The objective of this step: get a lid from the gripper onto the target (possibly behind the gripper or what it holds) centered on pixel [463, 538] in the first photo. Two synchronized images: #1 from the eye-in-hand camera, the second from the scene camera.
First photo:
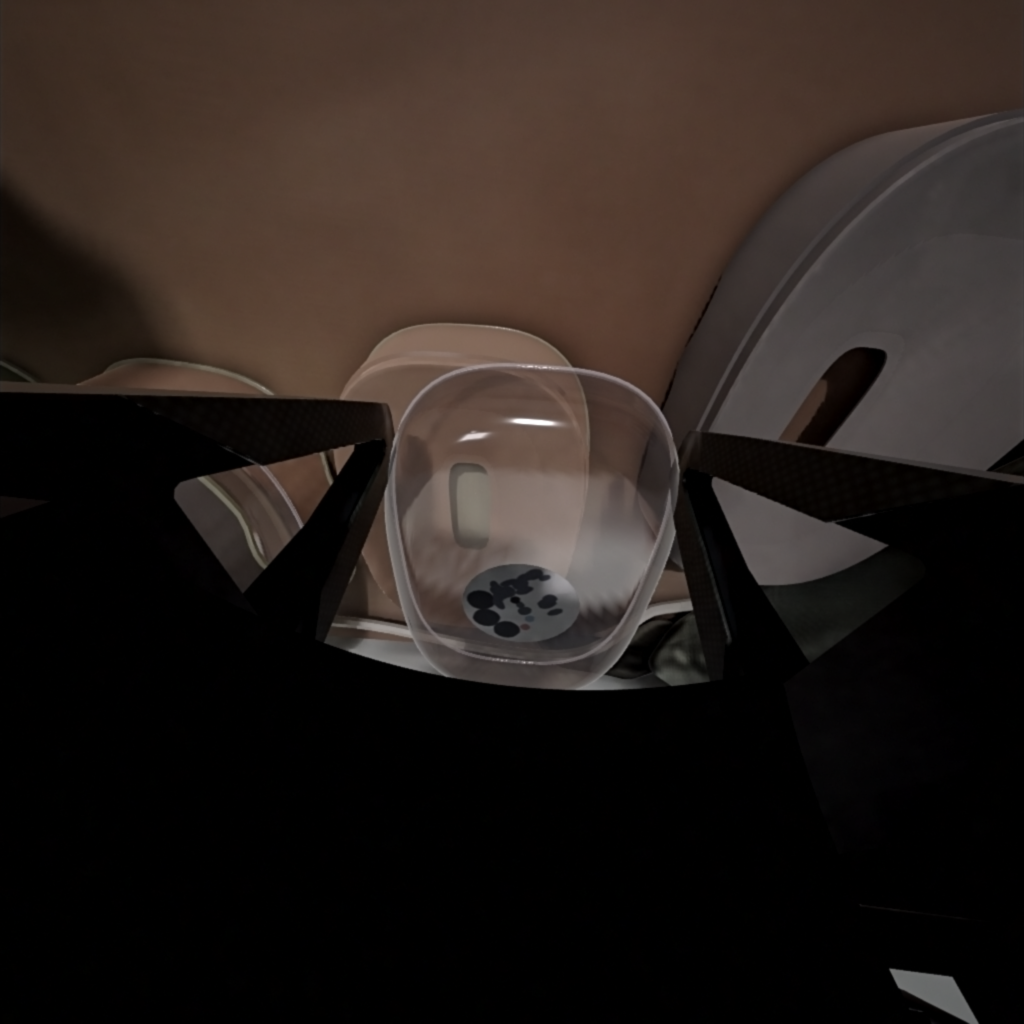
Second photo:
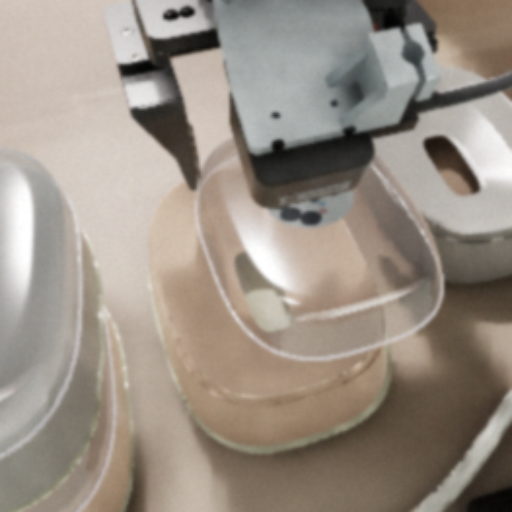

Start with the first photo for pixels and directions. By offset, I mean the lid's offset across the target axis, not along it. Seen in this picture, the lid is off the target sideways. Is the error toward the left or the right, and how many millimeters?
Toward the right, 24.3 mm
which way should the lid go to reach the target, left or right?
left
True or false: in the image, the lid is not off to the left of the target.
True
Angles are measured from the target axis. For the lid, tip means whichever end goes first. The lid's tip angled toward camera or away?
away
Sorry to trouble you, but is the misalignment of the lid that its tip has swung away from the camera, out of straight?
Yes
